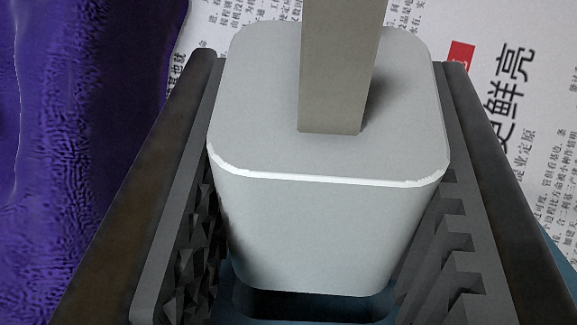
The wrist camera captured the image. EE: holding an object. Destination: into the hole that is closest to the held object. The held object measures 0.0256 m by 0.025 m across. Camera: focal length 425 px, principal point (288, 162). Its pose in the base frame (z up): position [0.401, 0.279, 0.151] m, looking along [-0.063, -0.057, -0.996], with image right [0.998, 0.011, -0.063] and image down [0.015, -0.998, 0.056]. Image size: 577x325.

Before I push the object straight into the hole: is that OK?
No. Swing the object's back end 3° left and 24° farther from the camera, pivoting on its leading end. Then push it straight in.
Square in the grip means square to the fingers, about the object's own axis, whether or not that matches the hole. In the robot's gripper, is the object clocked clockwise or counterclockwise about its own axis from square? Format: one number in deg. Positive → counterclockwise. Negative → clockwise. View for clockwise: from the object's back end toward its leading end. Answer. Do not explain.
0
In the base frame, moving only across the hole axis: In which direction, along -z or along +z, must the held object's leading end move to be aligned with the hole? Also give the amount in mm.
0 mm
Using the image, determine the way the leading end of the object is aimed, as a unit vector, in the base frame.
[-0.06, -0.65, -0.75]
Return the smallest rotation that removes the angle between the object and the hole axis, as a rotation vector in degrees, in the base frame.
[-24, -1, 3]
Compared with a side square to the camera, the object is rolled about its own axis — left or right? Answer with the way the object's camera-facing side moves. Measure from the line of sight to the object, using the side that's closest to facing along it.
right
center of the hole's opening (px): (312, 261)
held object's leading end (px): (313, 220)
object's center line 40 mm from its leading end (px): (338, 6)
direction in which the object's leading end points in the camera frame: [-0.01, 0.61, 0.79]
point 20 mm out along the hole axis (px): (314, 163)
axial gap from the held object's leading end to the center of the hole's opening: 9 mm
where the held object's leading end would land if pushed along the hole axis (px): (312, 261)
